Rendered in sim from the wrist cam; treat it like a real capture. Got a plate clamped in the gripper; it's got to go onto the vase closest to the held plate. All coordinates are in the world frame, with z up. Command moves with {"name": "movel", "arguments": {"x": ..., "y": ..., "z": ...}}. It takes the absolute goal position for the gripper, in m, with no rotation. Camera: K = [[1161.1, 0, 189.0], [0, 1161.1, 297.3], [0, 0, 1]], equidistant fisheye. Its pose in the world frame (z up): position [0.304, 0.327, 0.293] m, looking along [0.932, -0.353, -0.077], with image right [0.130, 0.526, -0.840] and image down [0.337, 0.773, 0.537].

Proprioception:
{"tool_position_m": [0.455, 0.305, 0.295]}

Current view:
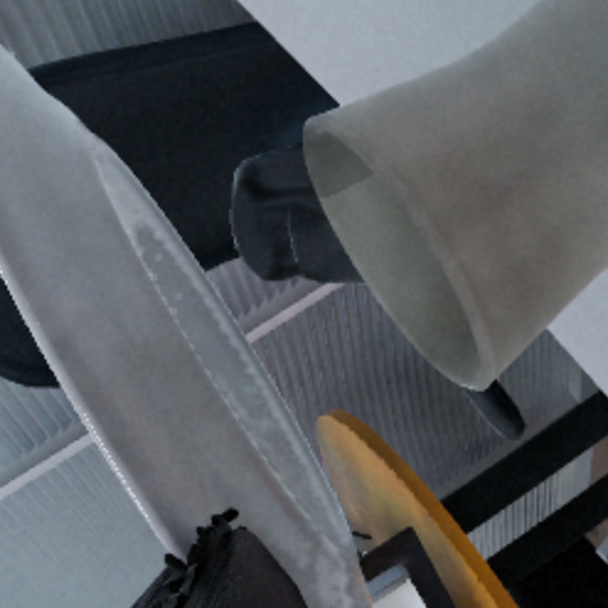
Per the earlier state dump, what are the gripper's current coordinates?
[0.455, 0.305, 0.295]
